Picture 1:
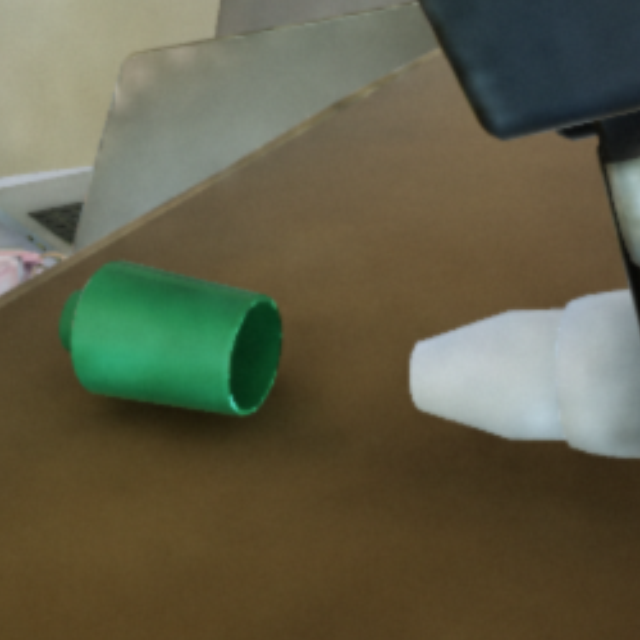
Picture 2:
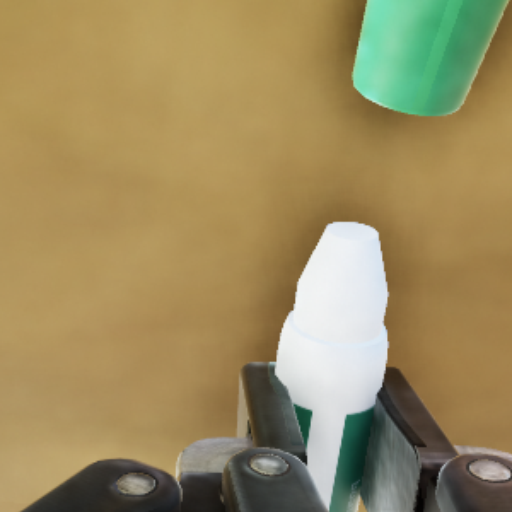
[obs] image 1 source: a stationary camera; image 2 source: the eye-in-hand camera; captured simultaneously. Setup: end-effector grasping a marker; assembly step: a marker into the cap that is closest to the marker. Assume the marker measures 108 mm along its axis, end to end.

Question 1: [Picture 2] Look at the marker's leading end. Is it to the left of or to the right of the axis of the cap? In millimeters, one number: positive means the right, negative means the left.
-1.5
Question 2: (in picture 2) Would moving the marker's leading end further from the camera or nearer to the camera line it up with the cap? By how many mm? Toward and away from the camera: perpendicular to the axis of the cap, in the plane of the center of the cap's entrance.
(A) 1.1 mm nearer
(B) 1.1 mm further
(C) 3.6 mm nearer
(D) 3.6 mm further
D
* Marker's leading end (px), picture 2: (352, 230)
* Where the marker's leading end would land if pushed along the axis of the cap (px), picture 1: (246, 342)
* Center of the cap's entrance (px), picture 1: (255, 356)
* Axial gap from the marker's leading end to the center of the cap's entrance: 22.6 mm
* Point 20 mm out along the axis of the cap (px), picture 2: (369, 209)
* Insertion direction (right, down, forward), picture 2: [0.13, -0.79, -0.60]
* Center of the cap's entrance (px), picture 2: (406, 91)
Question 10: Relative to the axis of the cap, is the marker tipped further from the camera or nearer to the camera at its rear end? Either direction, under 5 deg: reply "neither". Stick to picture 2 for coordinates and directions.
Nearer
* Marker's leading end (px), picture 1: (420, 376)
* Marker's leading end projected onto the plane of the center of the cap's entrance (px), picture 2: (393, 97)
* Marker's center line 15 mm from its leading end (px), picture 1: (558, 374)
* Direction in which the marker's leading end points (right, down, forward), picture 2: [0.06, -0.89, -0.45]
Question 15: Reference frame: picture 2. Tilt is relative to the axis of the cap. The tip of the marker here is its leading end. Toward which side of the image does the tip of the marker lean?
Left
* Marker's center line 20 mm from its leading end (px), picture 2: (333, 342)
